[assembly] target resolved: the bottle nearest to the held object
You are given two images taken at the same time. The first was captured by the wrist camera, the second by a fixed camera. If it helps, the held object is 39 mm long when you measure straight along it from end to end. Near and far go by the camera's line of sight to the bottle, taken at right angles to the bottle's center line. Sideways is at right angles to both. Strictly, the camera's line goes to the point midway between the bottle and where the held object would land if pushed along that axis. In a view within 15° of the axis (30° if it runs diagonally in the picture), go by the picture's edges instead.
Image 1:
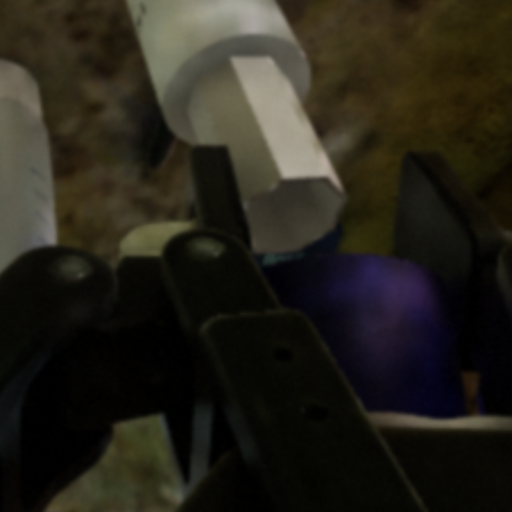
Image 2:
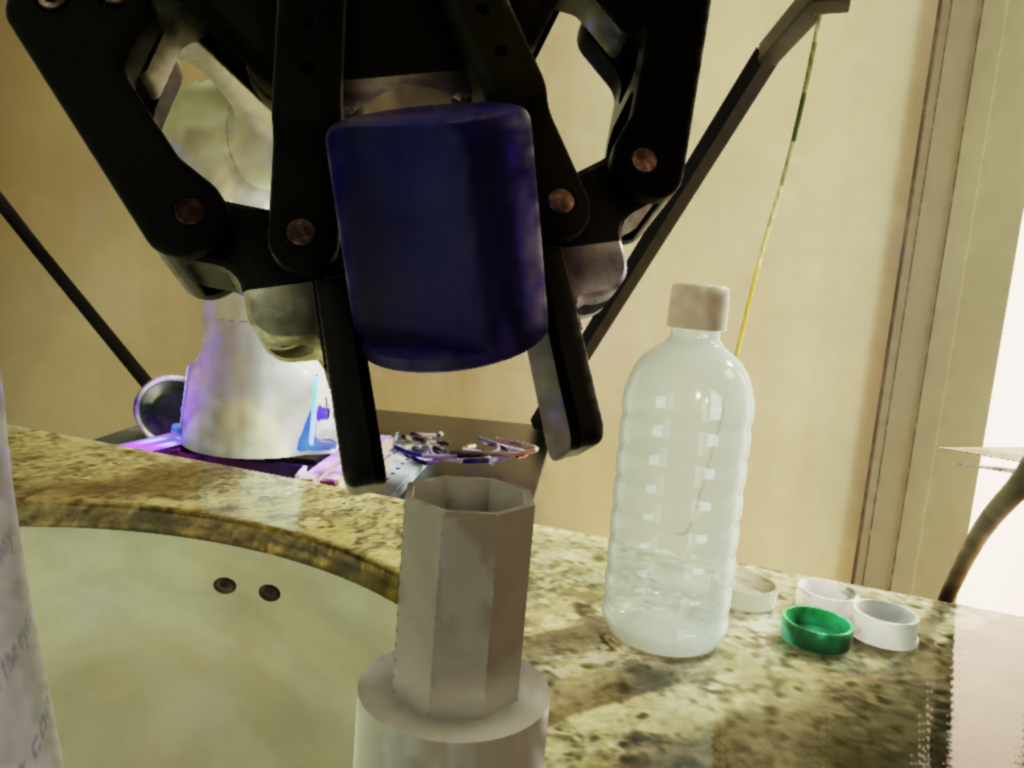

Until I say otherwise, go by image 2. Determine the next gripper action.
Tilt the held object's back end 9.9 degrees right and 16.6 degrees to the far side, pivoting on its leading end. Shift the held object 5 mm right and 11 mm to the near side. Then slide it straight on.
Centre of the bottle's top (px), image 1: (290, 216)
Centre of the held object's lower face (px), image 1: (334, 295)
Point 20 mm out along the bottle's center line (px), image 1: (327, 302)
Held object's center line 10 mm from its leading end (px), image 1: (341, 357)
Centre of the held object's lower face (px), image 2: (453, 333)
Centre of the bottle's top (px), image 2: (470, 493)
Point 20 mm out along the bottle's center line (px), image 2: (478, 380)
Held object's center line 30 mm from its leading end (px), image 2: (433, 168)
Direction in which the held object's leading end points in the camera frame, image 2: [0.08, 0.90, 0.42]
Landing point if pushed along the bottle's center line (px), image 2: (443, 474)
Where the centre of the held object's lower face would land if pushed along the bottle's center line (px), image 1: (282, 176)
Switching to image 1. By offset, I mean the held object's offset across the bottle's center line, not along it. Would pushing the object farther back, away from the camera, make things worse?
No
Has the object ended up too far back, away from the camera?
No
